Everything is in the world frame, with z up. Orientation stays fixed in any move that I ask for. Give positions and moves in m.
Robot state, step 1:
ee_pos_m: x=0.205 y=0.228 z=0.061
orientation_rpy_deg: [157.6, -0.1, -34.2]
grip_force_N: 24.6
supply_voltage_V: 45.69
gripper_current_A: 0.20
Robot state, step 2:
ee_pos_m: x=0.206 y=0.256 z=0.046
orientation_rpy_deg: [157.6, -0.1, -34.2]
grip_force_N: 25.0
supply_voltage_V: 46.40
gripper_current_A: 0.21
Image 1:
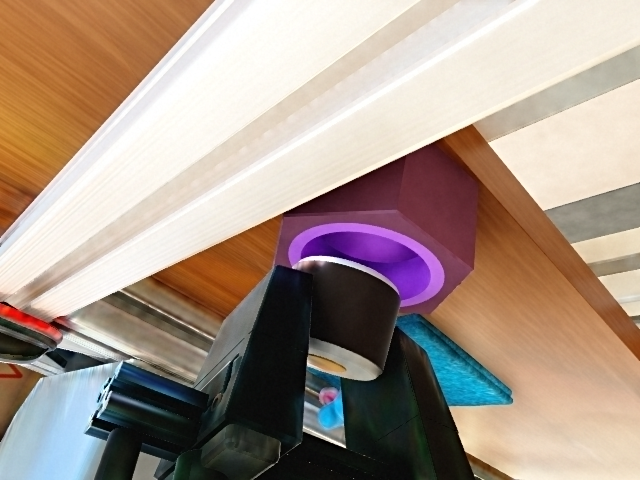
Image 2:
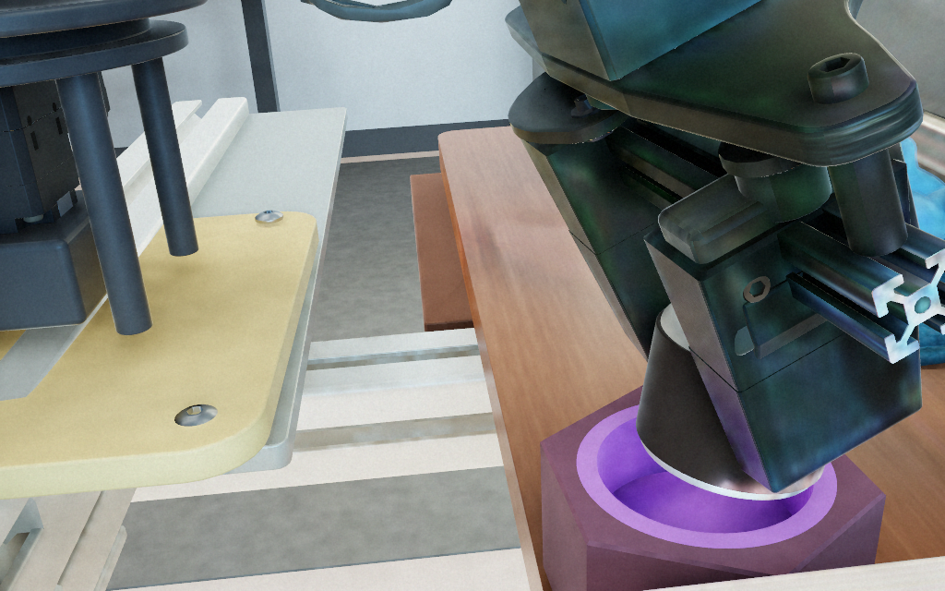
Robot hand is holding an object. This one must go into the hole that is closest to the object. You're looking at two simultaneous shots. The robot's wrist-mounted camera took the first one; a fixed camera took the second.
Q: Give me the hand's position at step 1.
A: x=0.205 y=0.228 z=0.061

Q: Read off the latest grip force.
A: 25.0 N

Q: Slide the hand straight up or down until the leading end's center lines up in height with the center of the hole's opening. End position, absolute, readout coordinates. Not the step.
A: x=0.206 y=0.256 z=0.042
